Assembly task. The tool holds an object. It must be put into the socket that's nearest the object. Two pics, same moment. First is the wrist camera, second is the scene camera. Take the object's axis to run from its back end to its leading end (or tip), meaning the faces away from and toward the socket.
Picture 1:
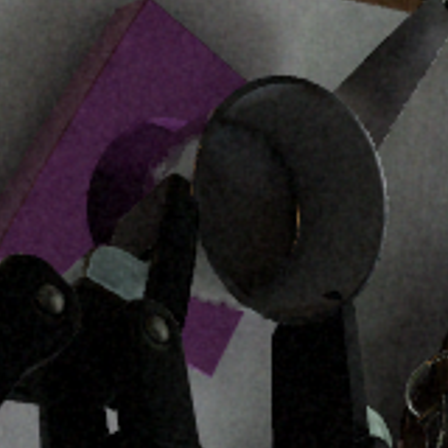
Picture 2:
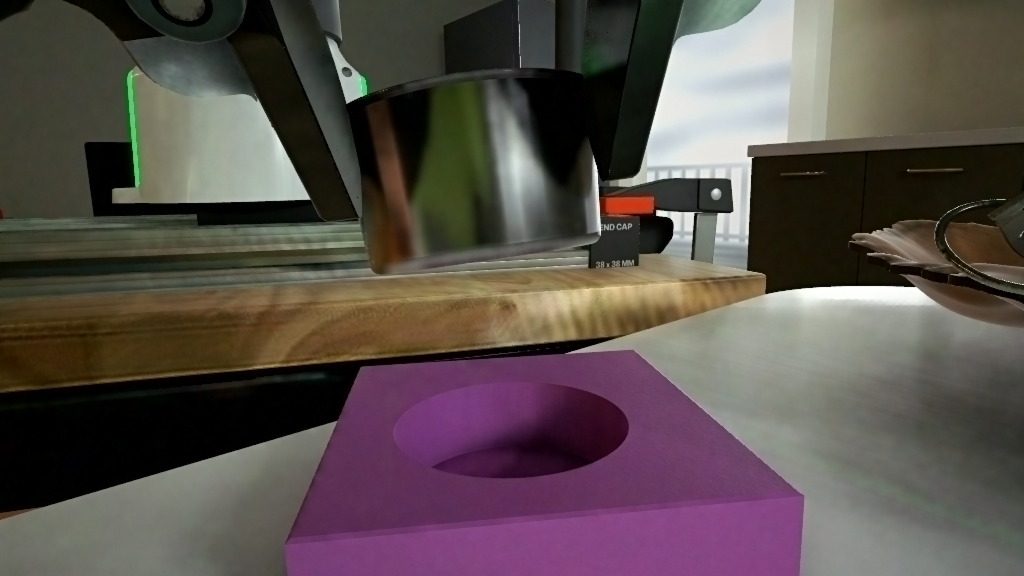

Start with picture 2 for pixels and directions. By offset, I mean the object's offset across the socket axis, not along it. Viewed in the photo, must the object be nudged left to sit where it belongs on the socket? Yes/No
No
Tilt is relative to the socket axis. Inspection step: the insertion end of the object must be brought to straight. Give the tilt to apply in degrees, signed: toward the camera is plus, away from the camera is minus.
-6.4°
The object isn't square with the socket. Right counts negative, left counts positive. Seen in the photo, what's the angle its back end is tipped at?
6.5°
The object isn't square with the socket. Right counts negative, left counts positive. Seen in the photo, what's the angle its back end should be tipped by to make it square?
-6.5°
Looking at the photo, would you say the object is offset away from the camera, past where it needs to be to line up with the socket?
No
